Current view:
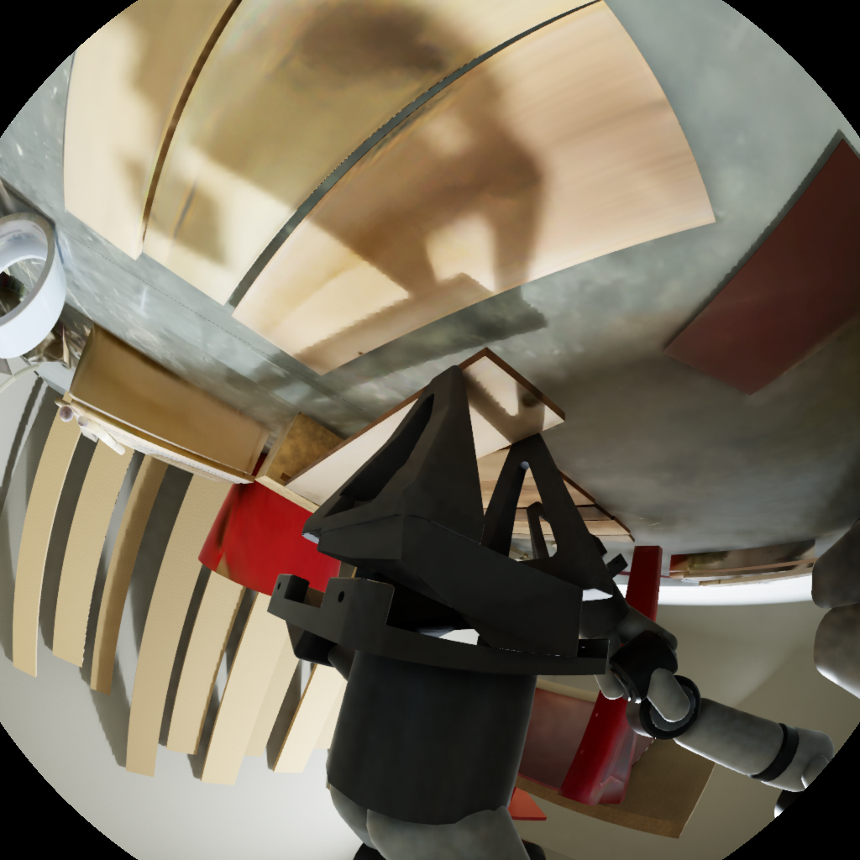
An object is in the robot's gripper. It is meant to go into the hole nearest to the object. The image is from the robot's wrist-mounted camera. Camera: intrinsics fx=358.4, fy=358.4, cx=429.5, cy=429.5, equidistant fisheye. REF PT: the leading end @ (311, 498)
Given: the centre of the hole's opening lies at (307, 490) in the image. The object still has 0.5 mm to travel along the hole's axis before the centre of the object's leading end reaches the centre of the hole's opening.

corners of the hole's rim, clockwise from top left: (282, 472), (334, 502), (332, 508), (279, 478)
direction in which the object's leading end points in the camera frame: [-0.63, 0.34, 0.69]
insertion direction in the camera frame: [-0.61, 0.18, 0.77]
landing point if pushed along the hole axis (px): (311, 498)
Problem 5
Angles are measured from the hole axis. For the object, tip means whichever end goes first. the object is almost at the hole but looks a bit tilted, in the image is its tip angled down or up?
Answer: its tip is angled down.
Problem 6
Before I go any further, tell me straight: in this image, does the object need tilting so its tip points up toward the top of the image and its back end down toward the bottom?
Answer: Yes
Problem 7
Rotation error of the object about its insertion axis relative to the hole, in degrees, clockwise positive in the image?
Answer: -2
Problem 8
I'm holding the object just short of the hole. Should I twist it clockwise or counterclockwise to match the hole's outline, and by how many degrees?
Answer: Clockwise, 2 degrees.
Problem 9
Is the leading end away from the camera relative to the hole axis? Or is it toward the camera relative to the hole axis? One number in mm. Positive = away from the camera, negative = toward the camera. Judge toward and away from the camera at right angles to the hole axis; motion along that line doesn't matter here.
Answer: 3
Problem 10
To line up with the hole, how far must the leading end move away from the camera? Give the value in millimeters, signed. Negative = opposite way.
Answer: -3
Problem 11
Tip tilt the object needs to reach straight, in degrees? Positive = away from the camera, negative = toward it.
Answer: +4°
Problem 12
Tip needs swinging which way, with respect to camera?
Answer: Away from the camera.
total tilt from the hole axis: 10°
